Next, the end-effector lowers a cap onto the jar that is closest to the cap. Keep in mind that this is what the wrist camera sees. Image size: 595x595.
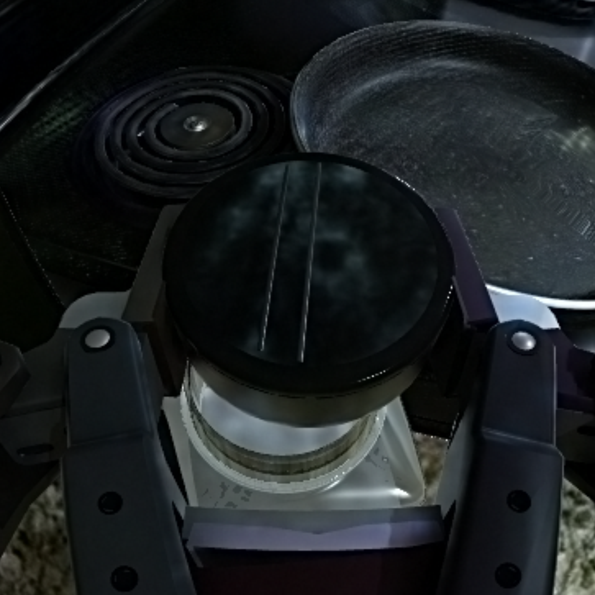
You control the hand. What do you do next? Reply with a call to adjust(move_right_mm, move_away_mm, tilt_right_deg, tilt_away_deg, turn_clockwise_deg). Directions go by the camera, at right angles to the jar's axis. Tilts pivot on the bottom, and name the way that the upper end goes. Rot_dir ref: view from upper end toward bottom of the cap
adjust(-5.7, -3.9, 0, 2, 0)
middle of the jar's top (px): (282, 364)
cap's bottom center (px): (307, 304)
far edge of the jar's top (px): (283, 281)
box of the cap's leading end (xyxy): [179, 208, 434, 429]
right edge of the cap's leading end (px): (434, 304)
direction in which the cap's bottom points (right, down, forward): [-0.05, 0.61, 0.79]
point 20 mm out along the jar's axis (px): (280, 320)
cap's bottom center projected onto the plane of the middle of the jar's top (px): (305, 350)
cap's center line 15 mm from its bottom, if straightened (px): (309, 260)
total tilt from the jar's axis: 2°
